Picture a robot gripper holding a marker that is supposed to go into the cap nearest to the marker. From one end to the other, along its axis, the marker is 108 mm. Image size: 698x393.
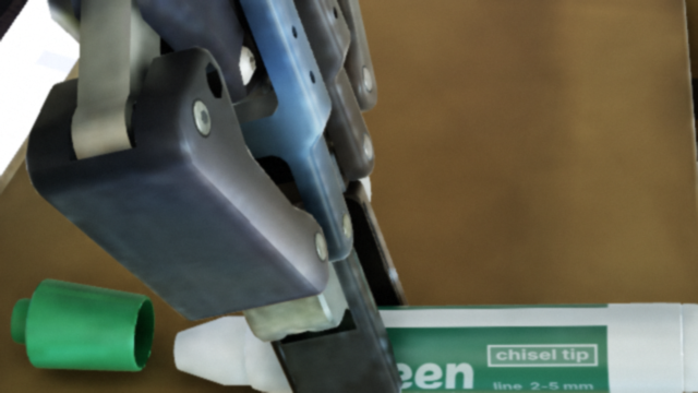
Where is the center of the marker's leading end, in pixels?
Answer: (179, 350)
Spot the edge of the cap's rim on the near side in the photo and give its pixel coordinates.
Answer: (134, 332)
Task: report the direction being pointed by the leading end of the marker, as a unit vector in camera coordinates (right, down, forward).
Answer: [-0.98, 0.03, 0.20]
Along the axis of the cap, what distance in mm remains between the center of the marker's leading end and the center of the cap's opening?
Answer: 8.2 mm
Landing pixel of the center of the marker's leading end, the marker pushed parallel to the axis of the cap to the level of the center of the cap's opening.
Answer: (142, 347)
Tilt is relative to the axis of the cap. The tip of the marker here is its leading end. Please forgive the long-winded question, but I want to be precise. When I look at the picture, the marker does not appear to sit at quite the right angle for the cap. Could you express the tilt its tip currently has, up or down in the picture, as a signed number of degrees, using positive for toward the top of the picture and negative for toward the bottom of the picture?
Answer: -6°
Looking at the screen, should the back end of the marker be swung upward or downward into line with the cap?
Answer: downward
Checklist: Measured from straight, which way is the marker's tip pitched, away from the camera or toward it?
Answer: The tip is pitched 4° away from the camera.
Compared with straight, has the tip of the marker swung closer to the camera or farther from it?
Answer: farther
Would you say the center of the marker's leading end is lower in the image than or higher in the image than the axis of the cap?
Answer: lower
